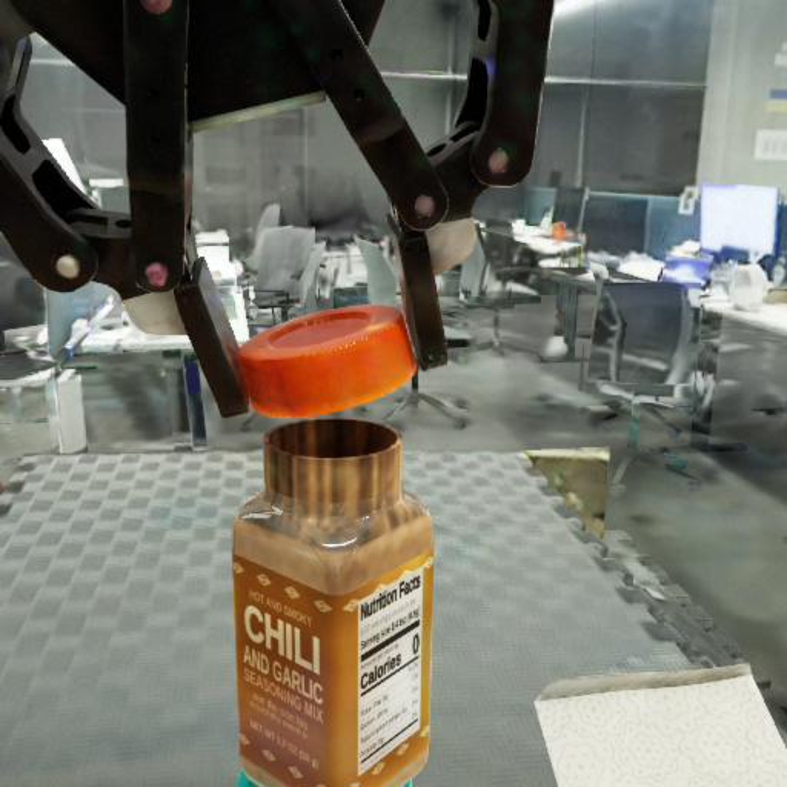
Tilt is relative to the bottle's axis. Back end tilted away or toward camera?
toward

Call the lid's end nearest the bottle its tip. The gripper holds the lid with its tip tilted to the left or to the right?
The tip is tilted to the right.

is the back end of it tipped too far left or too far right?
left
